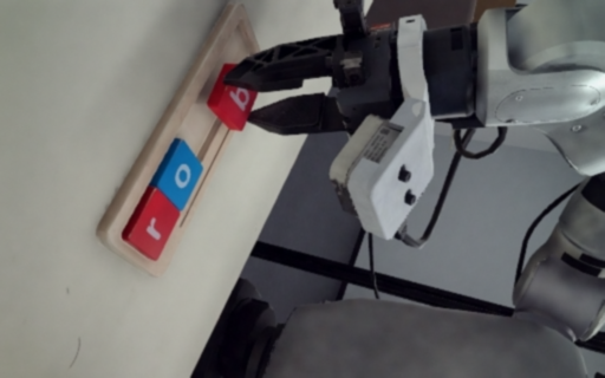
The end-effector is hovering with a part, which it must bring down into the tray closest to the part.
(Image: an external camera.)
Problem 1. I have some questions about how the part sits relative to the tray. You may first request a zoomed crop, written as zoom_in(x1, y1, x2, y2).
zoom_in(60, 0, 350, 290)
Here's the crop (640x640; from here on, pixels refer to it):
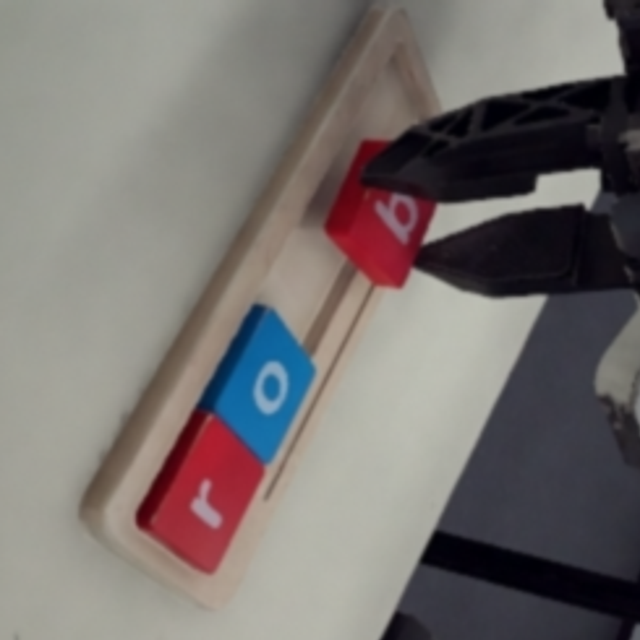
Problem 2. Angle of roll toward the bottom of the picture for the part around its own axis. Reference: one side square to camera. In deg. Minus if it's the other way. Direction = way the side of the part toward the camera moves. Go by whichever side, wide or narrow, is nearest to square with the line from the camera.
-30
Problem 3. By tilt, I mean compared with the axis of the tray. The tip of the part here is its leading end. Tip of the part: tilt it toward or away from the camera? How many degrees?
Toward, 6°
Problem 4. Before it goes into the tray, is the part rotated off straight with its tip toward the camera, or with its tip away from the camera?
It's rotated with its tip away from the camera.
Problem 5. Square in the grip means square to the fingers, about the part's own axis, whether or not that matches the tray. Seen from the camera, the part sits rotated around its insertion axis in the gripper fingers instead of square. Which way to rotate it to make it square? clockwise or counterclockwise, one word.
clockwise
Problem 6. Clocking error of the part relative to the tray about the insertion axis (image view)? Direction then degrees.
CCW 8 deg
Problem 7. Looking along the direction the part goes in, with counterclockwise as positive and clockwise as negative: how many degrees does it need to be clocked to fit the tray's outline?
-8°
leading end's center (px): (370, 214)
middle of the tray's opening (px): (355, 199)
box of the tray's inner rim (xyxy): [254, 36, 434, 369]
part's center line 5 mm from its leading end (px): (384, 215)
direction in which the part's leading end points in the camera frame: [-0.88, -0.17, 0.44]
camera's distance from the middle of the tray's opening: 30.6 cm
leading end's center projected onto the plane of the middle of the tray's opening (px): (357, 212)
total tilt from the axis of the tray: 7°
